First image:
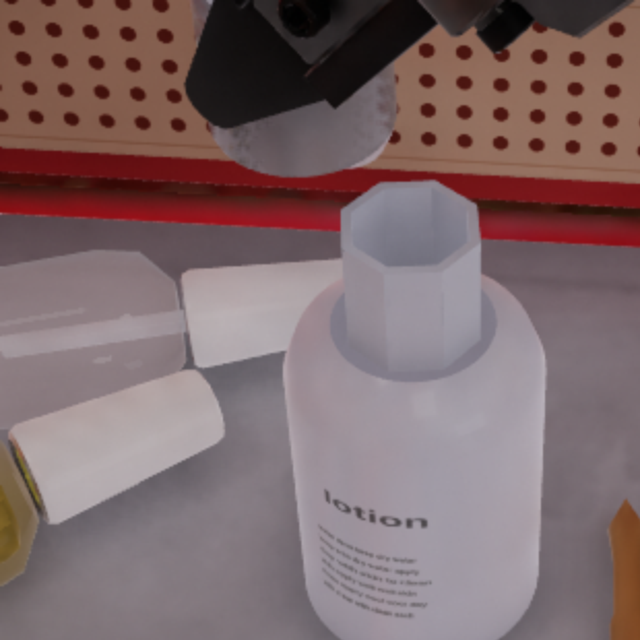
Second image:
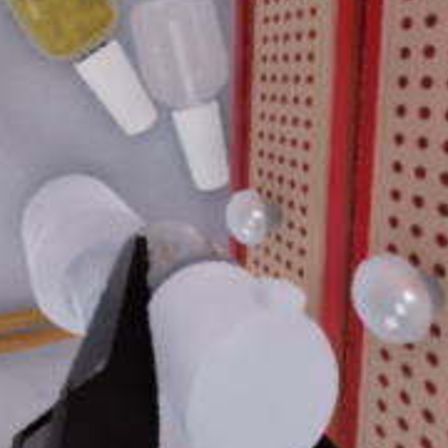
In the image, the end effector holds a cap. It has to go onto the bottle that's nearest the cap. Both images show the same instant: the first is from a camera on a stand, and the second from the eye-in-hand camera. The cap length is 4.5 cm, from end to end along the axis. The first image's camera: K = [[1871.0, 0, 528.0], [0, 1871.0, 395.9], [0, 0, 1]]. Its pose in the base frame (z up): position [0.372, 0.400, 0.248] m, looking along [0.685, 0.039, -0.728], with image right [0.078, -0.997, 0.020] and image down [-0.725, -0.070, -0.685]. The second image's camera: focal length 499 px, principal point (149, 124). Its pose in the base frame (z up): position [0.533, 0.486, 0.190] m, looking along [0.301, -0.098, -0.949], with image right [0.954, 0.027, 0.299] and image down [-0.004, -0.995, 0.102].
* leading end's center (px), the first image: (304, 120)
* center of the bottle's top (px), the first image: (410, 226)
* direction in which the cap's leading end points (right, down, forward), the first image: [0.00, 0.69, 0.73]
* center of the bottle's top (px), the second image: (122, 314)
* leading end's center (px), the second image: (159, 276)
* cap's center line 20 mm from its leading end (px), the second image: (195, 317)
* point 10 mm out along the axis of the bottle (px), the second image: (133, 334)
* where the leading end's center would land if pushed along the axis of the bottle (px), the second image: (142, 254)
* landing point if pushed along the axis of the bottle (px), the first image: (310, 196)
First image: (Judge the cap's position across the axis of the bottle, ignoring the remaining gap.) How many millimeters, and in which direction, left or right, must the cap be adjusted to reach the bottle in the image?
13.4 mm, right
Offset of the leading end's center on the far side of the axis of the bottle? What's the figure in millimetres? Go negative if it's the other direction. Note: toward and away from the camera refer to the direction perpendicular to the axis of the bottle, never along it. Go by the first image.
7.3
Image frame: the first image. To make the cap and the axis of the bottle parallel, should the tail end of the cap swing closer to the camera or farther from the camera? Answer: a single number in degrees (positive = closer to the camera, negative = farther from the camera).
0.3
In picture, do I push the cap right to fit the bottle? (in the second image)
No
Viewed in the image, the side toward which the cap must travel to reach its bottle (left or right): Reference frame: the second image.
Left
